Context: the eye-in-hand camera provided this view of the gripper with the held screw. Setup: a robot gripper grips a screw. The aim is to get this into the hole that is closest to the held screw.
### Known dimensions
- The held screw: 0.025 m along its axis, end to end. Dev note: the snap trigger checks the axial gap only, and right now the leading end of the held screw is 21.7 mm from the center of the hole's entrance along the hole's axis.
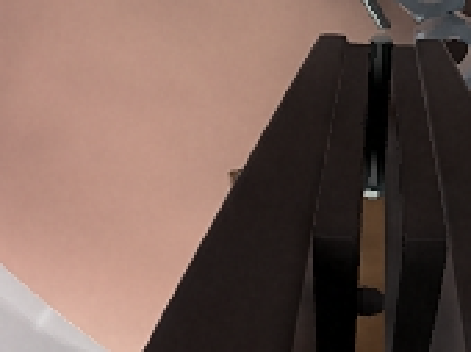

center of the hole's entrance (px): x=366, y=301
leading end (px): x=373, y=193
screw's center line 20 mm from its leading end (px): x=379, y=70
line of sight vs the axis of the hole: 43 degrees
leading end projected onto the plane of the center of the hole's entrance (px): x=368, y=293
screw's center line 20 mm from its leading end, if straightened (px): x=379, y=71
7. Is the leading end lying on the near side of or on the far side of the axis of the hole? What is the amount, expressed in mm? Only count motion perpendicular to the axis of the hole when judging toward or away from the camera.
far side, 2.1 mm
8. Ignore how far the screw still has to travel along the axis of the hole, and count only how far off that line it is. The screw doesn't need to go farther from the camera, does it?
No, it doesn't.
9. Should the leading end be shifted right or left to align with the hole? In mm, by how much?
left, 0.3 mm
